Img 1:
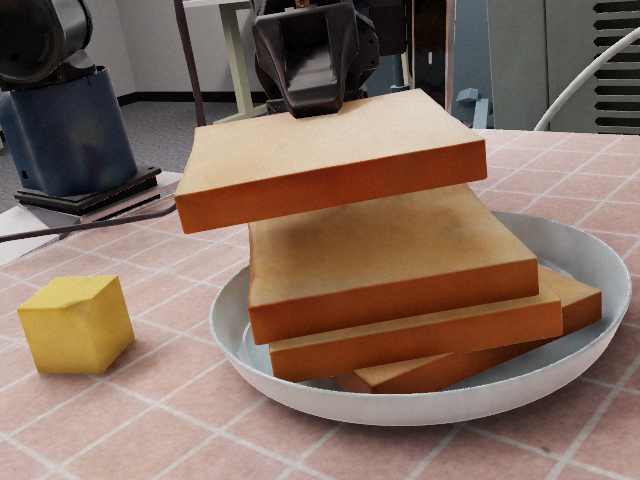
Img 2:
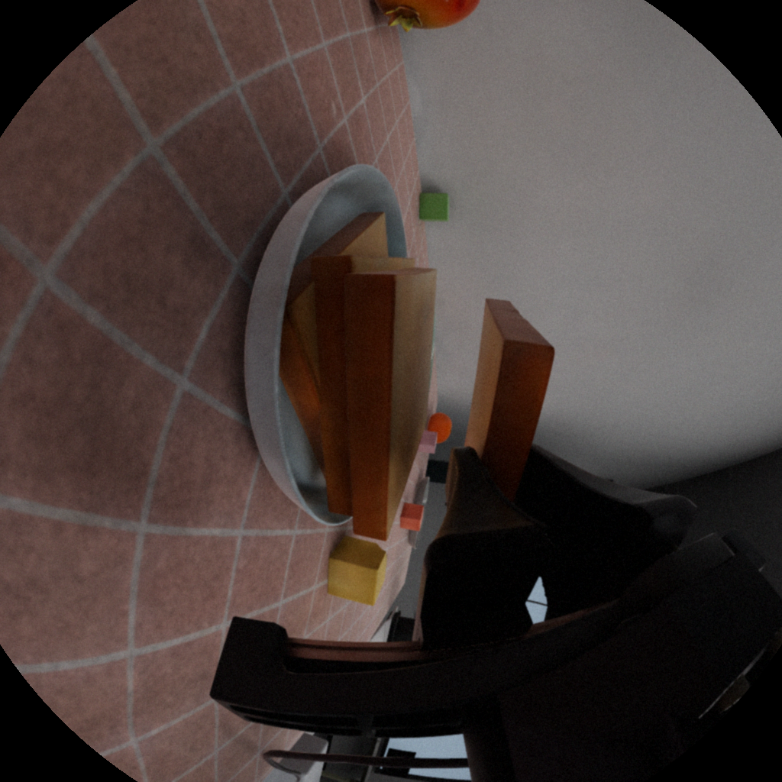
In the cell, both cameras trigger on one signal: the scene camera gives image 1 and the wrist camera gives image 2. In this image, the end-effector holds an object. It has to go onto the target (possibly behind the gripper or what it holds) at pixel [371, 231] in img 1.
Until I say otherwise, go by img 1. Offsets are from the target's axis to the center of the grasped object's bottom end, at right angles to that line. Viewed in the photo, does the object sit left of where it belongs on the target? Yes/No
Yes
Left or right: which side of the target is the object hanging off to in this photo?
left
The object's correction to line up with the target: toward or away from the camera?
Toward
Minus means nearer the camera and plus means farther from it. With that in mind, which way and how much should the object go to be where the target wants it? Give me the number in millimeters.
-4.6 mm
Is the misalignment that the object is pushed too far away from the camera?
Yes
